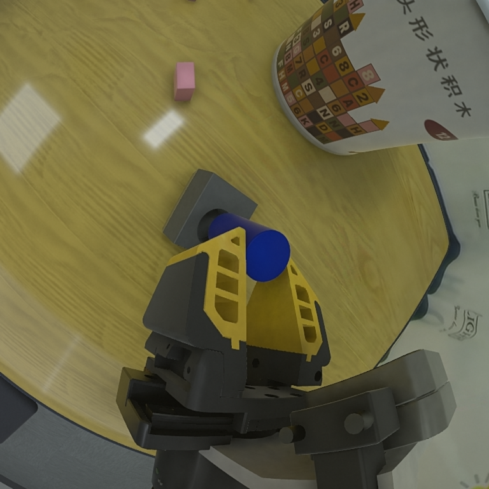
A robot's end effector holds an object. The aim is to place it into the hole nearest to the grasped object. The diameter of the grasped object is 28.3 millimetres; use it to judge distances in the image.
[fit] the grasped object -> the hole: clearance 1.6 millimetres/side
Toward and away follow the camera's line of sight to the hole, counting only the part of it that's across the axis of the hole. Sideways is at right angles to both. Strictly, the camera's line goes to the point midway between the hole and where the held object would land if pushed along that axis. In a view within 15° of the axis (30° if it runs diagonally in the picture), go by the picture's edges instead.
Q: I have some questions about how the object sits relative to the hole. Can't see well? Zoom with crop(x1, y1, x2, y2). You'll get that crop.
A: crop(170, 120, 340, 290)
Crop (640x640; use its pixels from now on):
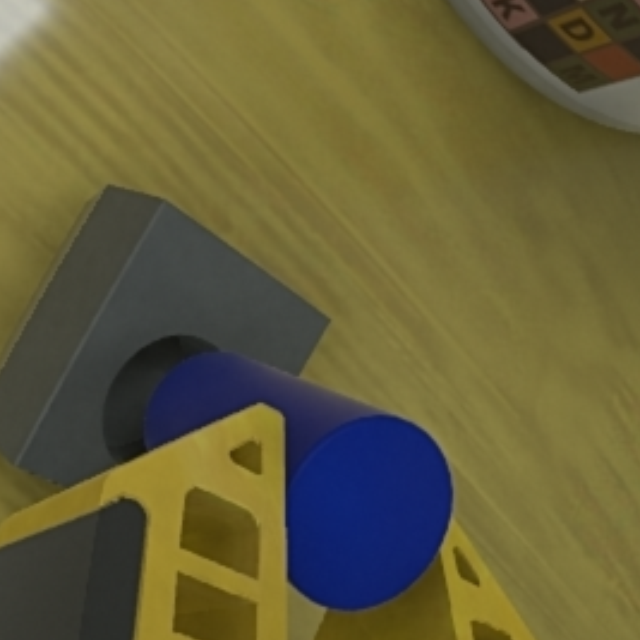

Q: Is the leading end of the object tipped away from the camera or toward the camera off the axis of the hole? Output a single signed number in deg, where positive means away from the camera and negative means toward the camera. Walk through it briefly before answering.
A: Leading end at (213, 424)
50 mm back along its center line: (343, 500)
If it were straight, that would be at (390, 533)
The difference has a component of 50.2 px toward the camera
At about 4.31 px/mm, that's 50.2 / 4.31 = 11.6 mm
Its rear end leans asin(11.6 / 50) = 13° that way, so its leading end points away from the camera
Answer: +13

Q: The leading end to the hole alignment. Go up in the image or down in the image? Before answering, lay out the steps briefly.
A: Leading end at (213, 424), hole at (171, 409)
Gap along the axis ≈ 13.6 mm
Pushed straight in, it lands at (177, 401)
Its miss has a component of 9.7 px up in the image
Scale that way ≈ 4.95 px/mm
Offset = 9.7 / 4.95 = 2.0 mm
Answer: down

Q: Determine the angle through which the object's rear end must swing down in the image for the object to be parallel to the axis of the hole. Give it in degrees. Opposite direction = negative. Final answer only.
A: 0
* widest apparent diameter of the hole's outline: 155 px
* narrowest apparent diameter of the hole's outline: 124 px
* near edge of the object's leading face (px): (154, 387)
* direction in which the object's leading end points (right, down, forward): [-0.44, -0.26, 0.86]
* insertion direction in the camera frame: [-0.59, -0.37, 0.72]
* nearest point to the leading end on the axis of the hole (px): (207, 432)
